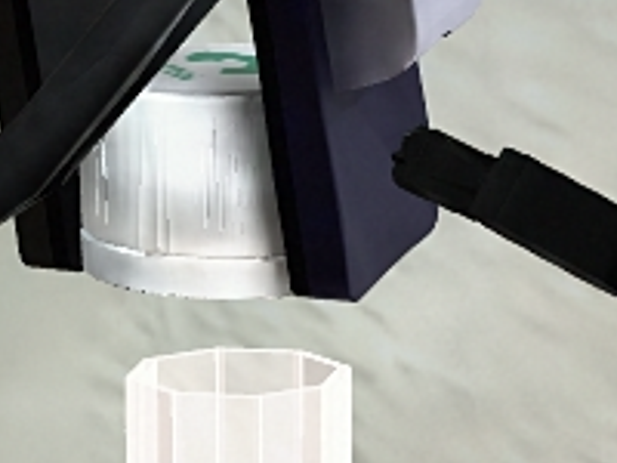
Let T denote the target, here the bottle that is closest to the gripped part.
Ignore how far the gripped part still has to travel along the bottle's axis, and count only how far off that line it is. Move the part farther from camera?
Yes
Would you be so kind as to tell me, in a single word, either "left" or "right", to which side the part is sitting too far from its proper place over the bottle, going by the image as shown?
left
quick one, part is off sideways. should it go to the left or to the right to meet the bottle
to the right
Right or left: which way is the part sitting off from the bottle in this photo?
left
